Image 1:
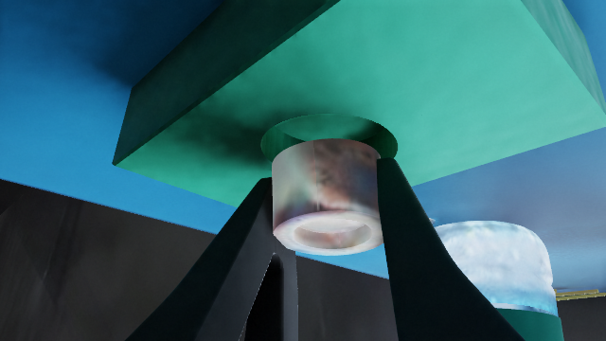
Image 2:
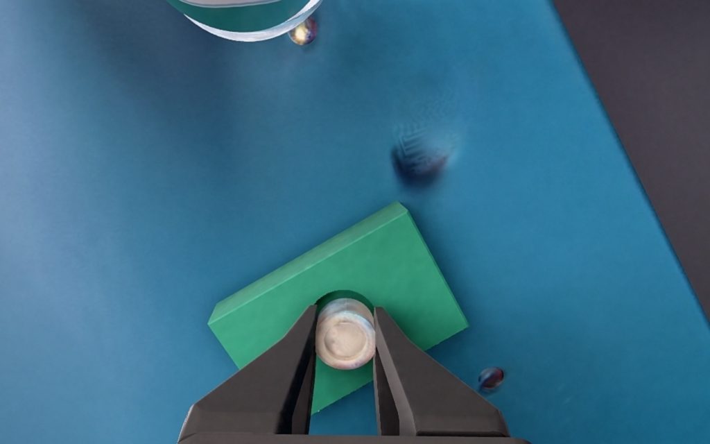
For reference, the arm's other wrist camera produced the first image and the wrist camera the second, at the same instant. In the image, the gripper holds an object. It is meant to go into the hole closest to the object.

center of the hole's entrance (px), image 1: (328, 150)
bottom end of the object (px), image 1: (326, 166)
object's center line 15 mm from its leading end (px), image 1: (331, 237)
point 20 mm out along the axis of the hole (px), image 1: (326, 246)
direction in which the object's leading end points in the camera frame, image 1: [-0.03, -0.89, 0.46]
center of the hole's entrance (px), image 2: (343, 323)
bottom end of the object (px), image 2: (345, 325)
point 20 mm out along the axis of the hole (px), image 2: (348, 348)
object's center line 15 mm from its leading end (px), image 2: (345, 344)
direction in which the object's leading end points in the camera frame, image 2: [-0.03, -0.21, 0.98]
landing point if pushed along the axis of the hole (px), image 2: (344, 321)
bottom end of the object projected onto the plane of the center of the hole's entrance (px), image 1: (326, 152)
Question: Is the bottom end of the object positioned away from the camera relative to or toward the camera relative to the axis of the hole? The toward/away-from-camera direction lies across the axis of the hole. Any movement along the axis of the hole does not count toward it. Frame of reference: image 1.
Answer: away
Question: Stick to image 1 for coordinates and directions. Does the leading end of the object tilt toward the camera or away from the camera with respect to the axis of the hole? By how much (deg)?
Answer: away, 1°
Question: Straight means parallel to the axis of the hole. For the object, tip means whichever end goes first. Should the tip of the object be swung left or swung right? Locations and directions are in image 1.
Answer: It should be swung right.
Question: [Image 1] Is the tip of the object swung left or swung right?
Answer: It's swung left.
